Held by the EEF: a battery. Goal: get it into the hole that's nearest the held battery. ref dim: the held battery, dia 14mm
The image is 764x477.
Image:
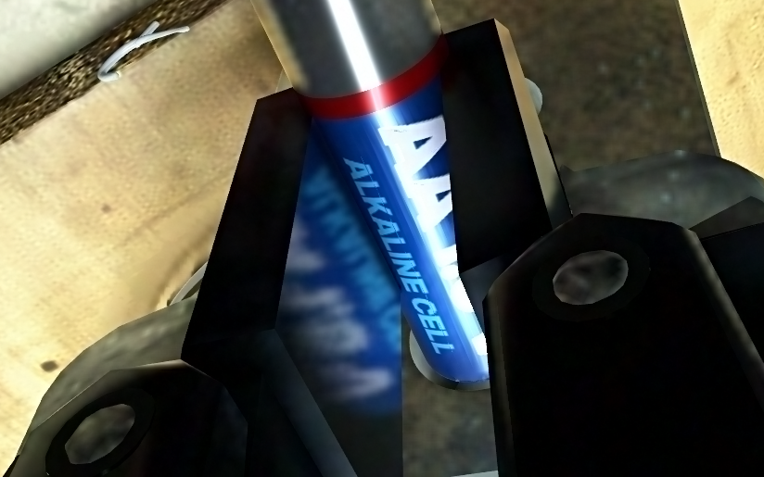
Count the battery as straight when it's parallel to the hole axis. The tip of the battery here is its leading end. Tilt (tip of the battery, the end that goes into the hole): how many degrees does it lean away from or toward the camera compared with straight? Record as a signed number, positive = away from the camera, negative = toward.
-6°
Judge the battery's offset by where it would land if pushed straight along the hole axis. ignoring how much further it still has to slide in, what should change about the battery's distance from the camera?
make it farther
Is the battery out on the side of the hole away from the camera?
No
